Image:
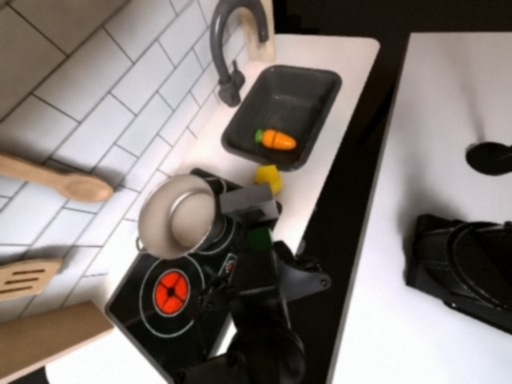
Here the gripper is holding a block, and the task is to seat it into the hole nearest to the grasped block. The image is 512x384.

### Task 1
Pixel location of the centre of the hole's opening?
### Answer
(252, 215)
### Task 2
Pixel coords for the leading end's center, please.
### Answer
(260, 231)
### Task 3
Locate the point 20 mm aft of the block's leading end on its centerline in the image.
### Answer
(263, 247)
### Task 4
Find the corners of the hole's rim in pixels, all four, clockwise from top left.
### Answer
(236, 214), (261, 208), (266, 215), (246, 220)
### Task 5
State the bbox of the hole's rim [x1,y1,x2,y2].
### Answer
[236, 208, 266, 220]
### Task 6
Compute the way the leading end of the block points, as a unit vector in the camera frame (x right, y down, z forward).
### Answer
[-0.20, -0.87, 0.45]
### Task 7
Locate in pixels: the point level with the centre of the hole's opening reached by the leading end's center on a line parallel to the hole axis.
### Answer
(257, 216)
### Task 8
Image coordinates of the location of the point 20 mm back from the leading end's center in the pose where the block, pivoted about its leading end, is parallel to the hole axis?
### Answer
(263, 247)
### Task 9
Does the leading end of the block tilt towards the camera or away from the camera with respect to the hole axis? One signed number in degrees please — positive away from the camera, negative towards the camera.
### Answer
5
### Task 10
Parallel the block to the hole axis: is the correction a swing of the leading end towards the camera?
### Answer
yes
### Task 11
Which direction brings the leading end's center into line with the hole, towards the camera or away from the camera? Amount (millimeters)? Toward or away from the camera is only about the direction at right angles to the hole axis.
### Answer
Hard to tell from this view: somewhere between 17.0 mm towards and 5.0 mm away. I'd look again from closer, or from another side.
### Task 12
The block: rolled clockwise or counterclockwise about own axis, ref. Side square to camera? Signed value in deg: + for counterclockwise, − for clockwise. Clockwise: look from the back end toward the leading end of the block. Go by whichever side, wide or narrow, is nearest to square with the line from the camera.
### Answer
8
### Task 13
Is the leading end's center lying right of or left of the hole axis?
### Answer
right
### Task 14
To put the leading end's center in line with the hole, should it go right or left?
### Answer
left
